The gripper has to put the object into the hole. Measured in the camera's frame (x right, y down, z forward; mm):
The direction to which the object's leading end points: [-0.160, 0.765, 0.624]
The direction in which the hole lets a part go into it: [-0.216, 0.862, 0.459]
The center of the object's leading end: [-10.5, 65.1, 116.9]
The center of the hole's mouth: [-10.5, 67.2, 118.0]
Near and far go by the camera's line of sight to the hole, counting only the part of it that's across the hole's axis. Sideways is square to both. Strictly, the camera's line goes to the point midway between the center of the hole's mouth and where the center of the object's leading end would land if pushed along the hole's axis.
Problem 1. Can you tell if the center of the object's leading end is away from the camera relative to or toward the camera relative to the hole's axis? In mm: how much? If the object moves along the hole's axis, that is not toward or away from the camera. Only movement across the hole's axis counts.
Toward, 0.1 mm
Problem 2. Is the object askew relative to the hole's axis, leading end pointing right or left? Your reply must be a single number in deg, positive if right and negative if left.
1
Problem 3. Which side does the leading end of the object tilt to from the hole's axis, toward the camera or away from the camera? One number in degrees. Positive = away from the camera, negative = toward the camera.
11
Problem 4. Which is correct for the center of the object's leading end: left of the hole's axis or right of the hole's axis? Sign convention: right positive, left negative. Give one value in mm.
-0.5
